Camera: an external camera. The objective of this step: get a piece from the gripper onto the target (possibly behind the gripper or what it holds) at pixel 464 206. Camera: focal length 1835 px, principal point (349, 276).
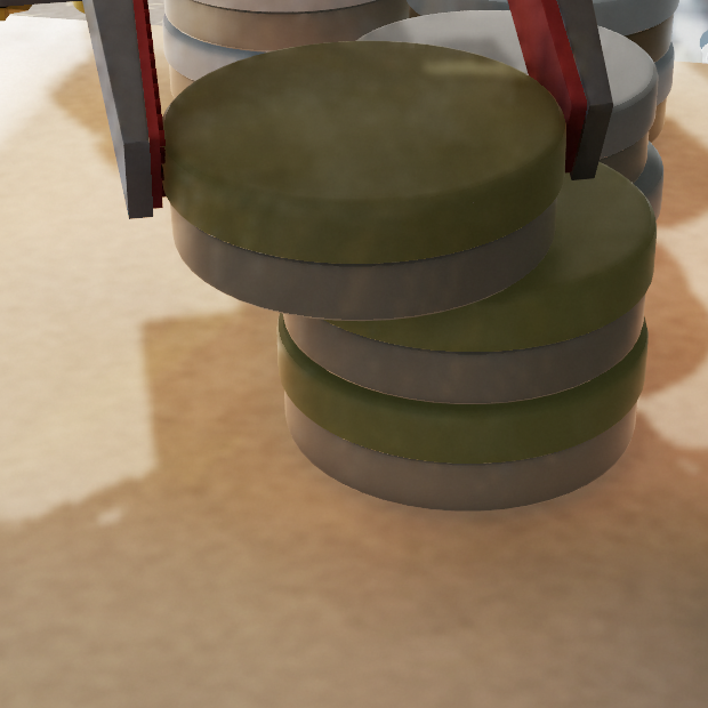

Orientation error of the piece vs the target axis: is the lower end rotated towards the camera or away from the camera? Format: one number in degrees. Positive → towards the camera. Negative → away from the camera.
-1

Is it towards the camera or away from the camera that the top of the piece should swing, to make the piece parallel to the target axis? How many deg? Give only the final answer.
1° away

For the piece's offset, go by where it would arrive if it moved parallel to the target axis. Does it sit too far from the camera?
No.

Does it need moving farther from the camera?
Yes.

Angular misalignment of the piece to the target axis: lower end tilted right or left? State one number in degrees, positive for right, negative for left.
1

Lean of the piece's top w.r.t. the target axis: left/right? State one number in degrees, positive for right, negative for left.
-1
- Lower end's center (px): (364, 228)
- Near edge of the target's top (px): (468, 296)
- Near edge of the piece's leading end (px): (357, 324)
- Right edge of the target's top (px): (654, 208)
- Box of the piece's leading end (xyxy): [174, 147, 554, 324]
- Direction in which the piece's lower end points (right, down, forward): [0.02, 0.87, 0.49]
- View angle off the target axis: 64°
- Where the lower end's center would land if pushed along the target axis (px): (364, 234)
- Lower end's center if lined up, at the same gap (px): (464, 200)
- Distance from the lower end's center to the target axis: 24.3 mm
